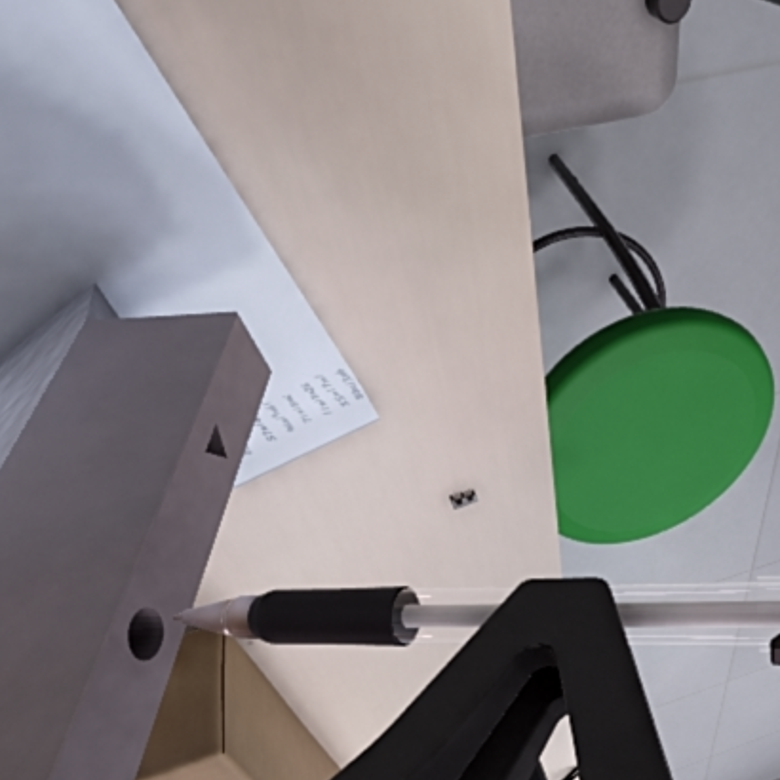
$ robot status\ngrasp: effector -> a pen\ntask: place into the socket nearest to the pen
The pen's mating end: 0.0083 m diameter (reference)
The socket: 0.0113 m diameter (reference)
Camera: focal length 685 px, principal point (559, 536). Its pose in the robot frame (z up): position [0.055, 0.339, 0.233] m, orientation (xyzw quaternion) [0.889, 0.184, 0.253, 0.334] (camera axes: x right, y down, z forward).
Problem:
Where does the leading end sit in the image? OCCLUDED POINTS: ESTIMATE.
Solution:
(174, 617)

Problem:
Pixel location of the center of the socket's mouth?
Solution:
(146, 634)

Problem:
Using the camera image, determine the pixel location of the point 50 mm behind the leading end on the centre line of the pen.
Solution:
(391, 616)

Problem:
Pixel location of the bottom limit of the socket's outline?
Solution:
(145, 661)

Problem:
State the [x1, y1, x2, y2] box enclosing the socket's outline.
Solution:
[127, 607, 163, 661]

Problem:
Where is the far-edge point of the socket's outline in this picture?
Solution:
(163, 633)

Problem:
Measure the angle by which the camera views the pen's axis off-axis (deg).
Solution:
42.6°

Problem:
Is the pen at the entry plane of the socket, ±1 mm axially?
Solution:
No

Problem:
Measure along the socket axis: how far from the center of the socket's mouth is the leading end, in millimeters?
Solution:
10.9 mm

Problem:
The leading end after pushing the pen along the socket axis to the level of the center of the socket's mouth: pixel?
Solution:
(123, 618)

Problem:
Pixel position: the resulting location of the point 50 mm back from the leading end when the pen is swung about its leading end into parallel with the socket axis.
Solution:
(418, 611)

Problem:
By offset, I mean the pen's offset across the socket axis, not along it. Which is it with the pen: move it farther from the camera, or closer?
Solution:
Move it farther from the camera, 7.1 mm.

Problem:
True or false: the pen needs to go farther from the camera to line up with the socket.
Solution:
True

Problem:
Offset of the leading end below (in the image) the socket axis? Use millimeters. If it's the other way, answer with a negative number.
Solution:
-3.3

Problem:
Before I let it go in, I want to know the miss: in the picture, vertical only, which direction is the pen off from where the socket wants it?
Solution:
Up

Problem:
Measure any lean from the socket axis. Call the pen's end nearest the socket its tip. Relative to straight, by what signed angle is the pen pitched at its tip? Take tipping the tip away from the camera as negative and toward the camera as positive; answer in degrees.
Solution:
-13.7°

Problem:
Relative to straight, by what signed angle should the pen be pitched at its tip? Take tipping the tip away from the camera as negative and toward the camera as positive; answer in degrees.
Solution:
+13.7°

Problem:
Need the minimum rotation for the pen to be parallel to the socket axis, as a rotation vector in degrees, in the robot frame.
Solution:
[-2, 9, -10]

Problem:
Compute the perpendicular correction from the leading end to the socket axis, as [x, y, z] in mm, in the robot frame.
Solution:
[5.0, -5.9, -1.3]

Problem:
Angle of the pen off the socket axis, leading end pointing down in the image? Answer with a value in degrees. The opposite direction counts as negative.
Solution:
-1.2

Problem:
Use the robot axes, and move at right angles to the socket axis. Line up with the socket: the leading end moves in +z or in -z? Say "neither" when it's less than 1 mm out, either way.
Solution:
-z
